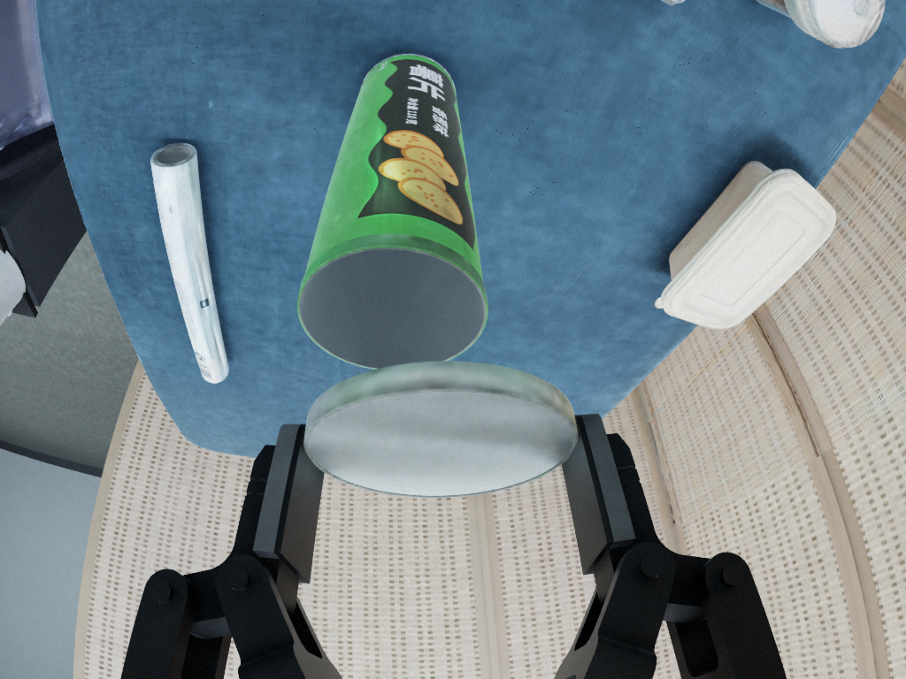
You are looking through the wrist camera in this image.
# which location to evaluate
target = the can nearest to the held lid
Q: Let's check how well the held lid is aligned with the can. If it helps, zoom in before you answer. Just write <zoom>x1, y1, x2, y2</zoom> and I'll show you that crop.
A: <zoom>240, 20, 750, 530</zoom>
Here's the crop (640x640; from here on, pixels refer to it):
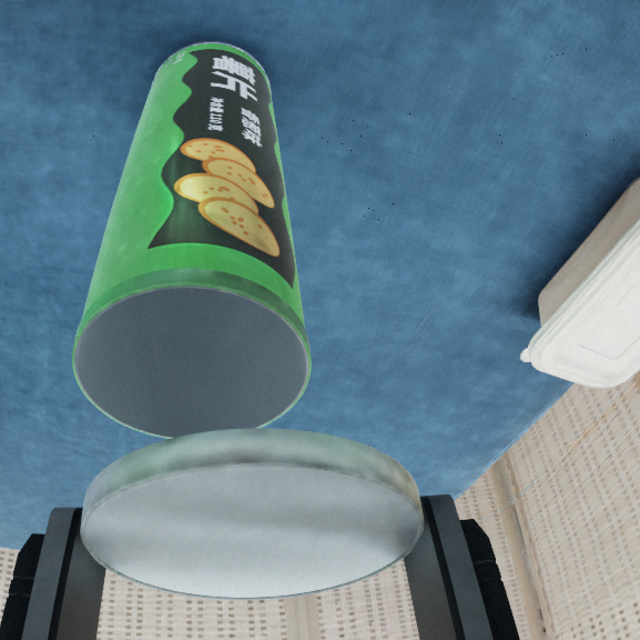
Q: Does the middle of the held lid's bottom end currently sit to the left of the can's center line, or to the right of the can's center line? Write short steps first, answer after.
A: Leading end at (252, 521), can at (191, 375)
Gap along the axis ≈ 50.7 mm
Pushed straight on, it lands at (245, 342)
Its miss has a component of 54.0 px right
Scale that way ≈ 3.7 px/mm
Offset = 54.0 / 3.7 = 14.6 mm
Answer: Right
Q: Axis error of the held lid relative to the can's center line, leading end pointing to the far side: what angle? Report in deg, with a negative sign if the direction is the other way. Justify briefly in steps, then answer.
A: If it were straight, the held lid would be seen about 65° from end-on
It's seen about 65° from end-on
Its tail end leans 65 - 65 = 0°
Answer: 0
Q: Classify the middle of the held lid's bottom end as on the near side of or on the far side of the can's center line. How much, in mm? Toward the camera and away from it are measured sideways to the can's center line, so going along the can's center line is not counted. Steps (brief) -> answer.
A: Leading end at (252, 521), can at (191, 375)
Gap along the axis ≈ 50.7 mm
Pushed straight on, it lands at (245, 342)
Its miss has a component of 33.7 px to the near side
Scale that way ≈ 2.45 px/mm
Offset = 33.7 / 2.45 = 13.8 mm
Answer: 13.8 mm to the near side
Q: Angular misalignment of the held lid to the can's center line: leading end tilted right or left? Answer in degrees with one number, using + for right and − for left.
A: 1
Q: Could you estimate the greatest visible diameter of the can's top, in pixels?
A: 241
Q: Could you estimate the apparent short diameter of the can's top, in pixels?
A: 157
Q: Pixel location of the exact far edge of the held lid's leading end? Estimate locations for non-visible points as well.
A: (245, 576)
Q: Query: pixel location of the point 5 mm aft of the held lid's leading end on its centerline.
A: (252, 543)
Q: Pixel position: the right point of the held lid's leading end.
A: (411, 518)
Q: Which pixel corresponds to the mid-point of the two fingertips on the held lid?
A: (252, 528)
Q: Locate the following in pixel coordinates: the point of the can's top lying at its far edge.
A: (194, 441)
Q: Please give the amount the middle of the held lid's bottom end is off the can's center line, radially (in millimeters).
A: 20.1
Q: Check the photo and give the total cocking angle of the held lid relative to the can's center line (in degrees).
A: 1
